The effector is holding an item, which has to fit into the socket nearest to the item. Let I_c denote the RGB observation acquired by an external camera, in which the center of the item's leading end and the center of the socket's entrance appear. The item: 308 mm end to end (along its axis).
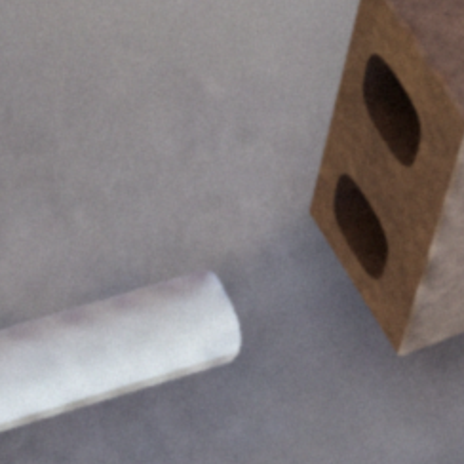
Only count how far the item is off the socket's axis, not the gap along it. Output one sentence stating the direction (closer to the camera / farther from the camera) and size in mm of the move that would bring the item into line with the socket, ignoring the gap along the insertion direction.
Move it 4 mm farther from the camera.

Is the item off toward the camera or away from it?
toward

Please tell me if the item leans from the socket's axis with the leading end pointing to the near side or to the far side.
near side

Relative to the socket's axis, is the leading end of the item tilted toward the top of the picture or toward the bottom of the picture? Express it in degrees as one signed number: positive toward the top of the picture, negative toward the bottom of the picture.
-2.7

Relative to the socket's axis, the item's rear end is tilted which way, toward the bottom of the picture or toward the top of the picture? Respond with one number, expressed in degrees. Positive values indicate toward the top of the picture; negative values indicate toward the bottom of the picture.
2.7

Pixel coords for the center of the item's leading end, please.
(227, 312)

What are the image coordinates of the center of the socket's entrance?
(360, 227)

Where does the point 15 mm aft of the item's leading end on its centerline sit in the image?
(110, 349)

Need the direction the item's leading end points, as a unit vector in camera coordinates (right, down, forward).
[0.91, -0.29, 0.29]

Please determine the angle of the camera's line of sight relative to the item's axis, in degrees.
75.6°

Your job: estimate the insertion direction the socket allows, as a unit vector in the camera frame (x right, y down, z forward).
[0.87, -0.33, 0.38]

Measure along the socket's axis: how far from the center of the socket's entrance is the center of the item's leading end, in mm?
22 mm

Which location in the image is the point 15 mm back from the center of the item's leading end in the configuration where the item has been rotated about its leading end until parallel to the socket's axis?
(115, 354)

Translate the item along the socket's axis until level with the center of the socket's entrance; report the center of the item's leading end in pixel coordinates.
(383, 254)
